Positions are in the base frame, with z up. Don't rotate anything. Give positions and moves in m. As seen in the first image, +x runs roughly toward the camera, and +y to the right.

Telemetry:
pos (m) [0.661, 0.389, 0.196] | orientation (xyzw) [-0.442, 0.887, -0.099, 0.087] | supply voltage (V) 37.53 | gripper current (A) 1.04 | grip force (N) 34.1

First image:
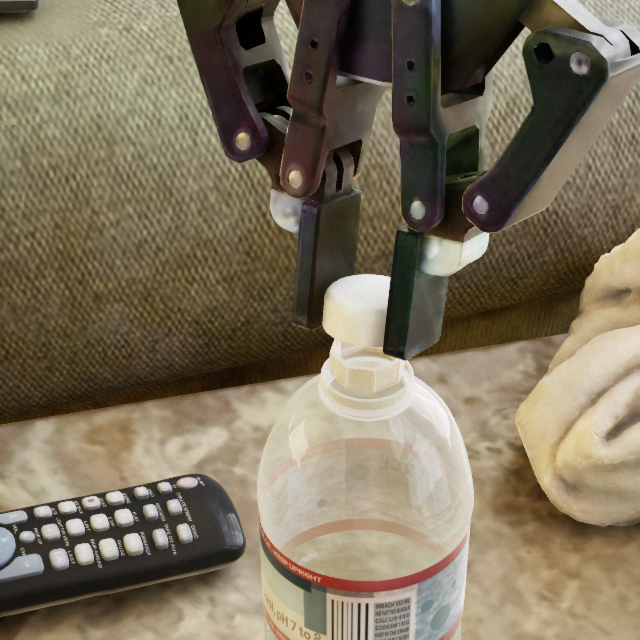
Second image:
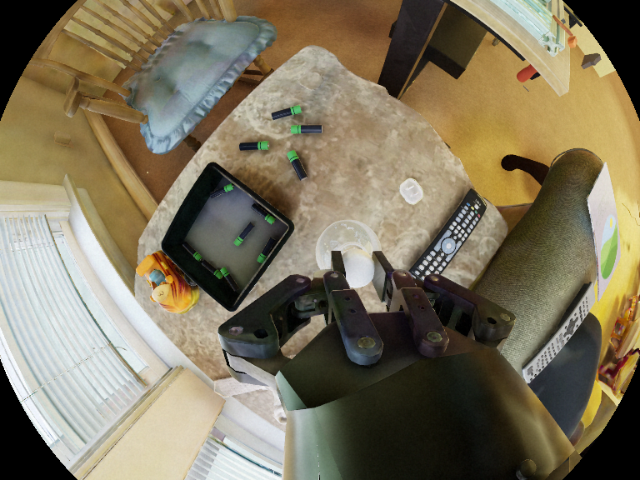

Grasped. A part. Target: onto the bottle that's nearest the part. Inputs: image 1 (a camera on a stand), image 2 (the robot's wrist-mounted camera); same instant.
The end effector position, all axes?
[0.661, 0.389, 0.196]
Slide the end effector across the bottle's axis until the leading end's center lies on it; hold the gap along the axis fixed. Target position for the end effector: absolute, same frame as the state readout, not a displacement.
[0.663, 0.388, 0.196]
